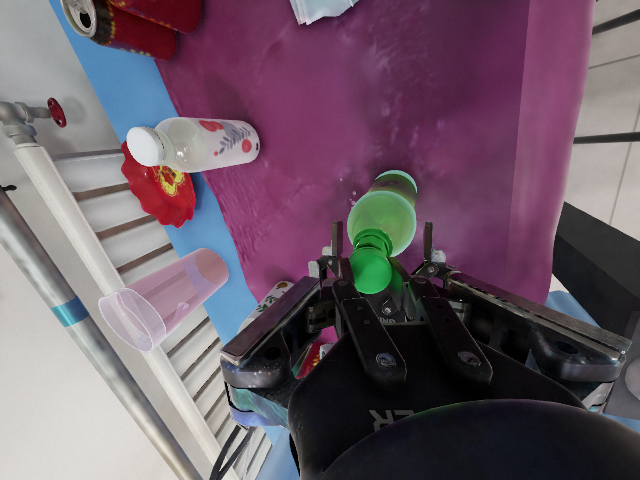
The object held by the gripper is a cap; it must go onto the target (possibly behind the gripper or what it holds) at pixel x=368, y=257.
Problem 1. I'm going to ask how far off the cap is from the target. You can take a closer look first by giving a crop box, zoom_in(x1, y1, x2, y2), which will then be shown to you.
zoom_in(310, 210, 410, 310)
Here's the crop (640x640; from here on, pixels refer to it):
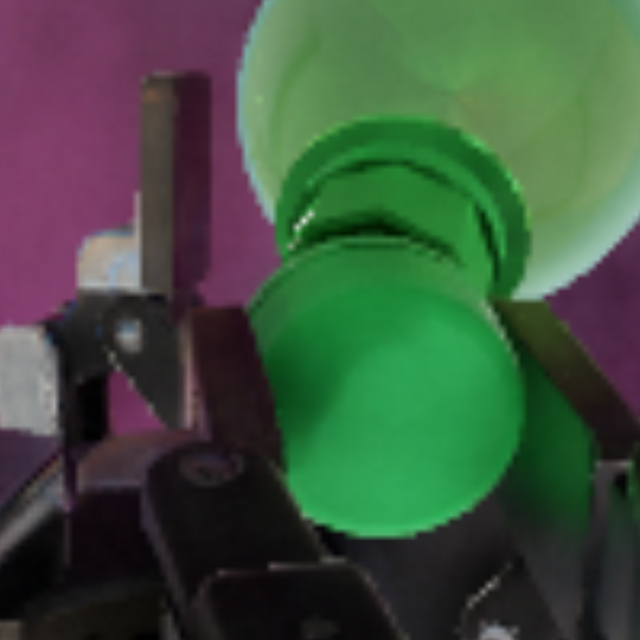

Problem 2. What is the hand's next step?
Swing the cap's tail end 17° left and 13° farther from the camera, pivoting on its leading end. Shift the cap 1.2 mm left and 3.0 mm closer to the camera. Then guide it straight on.

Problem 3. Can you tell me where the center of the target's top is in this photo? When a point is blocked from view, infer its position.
[372, 301]

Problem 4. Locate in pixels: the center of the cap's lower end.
[363, 356]

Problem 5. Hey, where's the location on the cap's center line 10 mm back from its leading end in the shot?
[378, 395]

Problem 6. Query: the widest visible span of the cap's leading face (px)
263

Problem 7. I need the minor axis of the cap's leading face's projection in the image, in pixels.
235

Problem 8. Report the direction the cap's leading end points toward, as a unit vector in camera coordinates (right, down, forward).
[0.03, -0.31, 0.95]

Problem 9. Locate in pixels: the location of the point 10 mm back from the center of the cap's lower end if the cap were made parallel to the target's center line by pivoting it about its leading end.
[346, 403]

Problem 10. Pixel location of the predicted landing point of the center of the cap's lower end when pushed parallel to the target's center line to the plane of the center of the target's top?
[375, 325]
